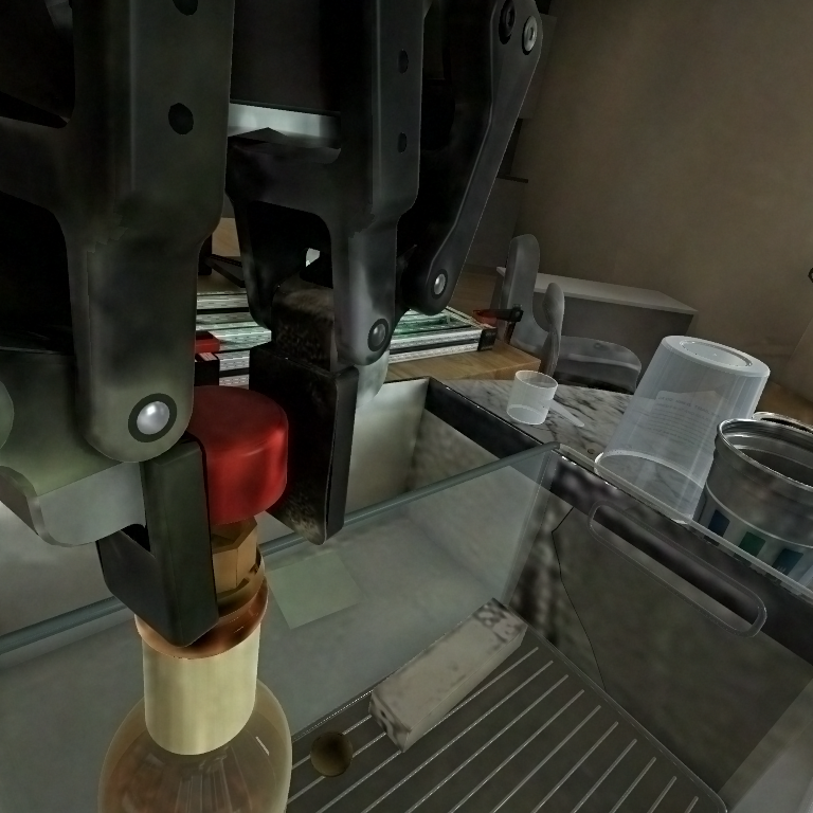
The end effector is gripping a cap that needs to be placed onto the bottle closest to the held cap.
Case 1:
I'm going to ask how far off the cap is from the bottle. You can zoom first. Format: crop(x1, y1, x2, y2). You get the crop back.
crop(110, 360, 370, 620)
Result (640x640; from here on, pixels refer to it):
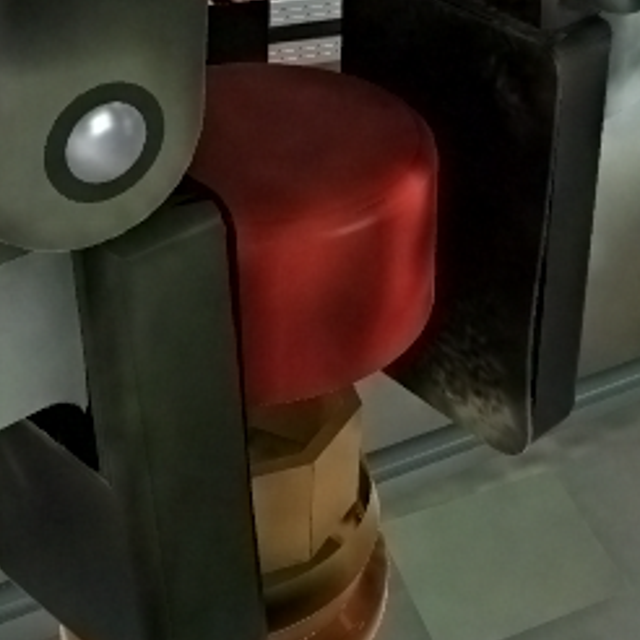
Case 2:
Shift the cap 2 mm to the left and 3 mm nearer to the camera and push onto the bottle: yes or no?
No. That move goes the wrong way. Tilt the cap's back end 2° to the right, pivoting on its leading end. Move the cap 2 mm to the left and 3 mm further from the camera. Then push it straight on.
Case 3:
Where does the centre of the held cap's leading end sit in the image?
(263, 296)
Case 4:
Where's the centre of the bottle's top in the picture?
(233, 399)
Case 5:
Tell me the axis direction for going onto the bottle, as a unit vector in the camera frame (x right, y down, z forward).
[-0.17, 0.88, 0.44]
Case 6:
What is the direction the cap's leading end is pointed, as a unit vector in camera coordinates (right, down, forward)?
[-0.14, 0.87, 0.47]
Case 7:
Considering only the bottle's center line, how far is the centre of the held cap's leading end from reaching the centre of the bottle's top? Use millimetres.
12 mm
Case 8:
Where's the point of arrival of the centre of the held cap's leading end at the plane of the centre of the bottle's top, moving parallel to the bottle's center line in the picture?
(262, 424)
